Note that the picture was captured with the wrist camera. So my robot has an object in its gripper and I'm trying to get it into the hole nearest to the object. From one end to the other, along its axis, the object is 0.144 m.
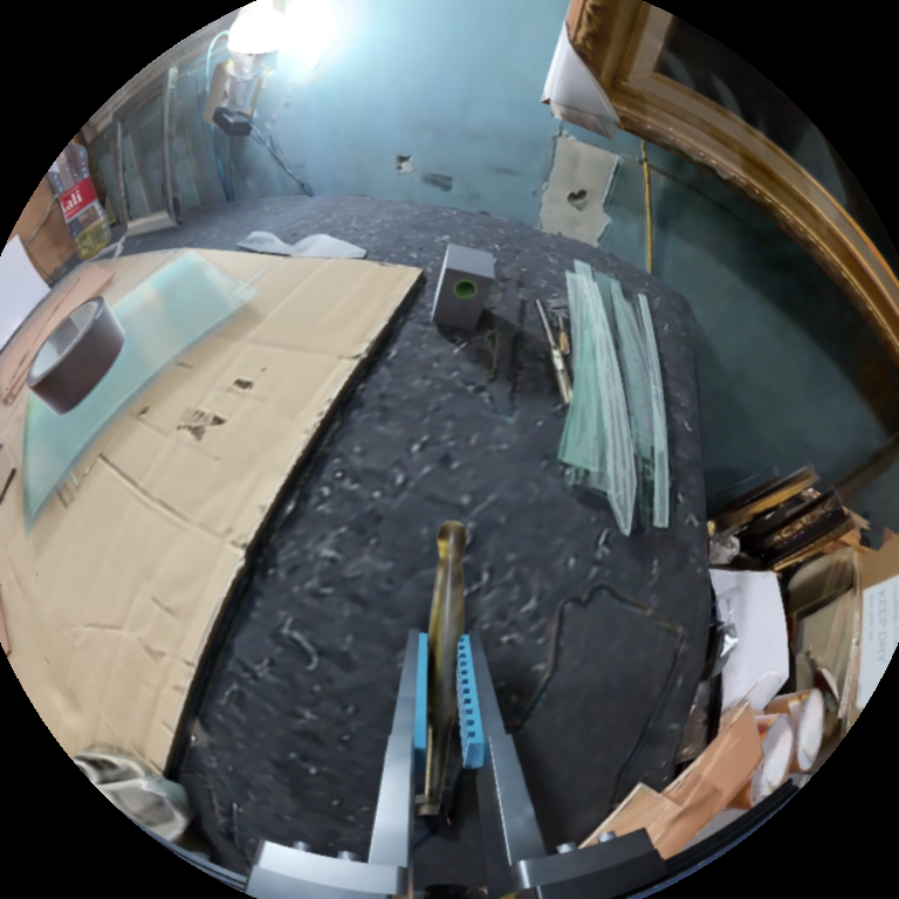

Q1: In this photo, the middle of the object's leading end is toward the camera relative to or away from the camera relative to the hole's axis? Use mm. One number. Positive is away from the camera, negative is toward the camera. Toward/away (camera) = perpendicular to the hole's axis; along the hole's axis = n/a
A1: -0.7
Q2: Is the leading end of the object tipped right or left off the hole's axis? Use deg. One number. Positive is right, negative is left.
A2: 1
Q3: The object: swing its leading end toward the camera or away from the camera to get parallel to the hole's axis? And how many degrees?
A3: away, 12°
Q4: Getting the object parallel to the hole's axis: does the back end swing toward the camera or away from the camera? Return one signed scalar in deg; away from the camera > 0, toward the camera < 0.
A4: -12
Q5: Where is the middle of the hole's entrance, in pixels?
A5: (465, 289)
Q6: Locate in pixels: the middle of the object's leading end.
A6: (453, 520)
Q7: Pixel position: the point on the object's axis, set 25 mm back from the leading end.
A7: (448, 588)
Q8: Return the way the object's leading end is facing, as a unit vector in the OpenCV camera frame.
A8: [0.07, -0.95, 0.30]
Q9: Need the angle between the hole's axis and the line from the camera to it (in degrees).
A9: 33°
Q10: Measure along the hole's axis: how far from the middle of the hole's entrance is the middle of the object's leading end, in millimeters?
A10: 145.5 mm
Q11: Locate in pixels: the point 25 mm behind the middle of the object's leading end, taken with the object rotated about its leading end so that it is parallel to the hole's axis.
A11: (449, 589)
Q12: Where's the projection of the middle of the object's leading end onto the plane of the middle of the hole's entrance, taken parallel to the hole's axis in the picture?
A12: (464, 288)
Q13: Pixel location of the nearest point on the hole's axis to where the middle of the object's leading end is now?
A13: (454, 521)
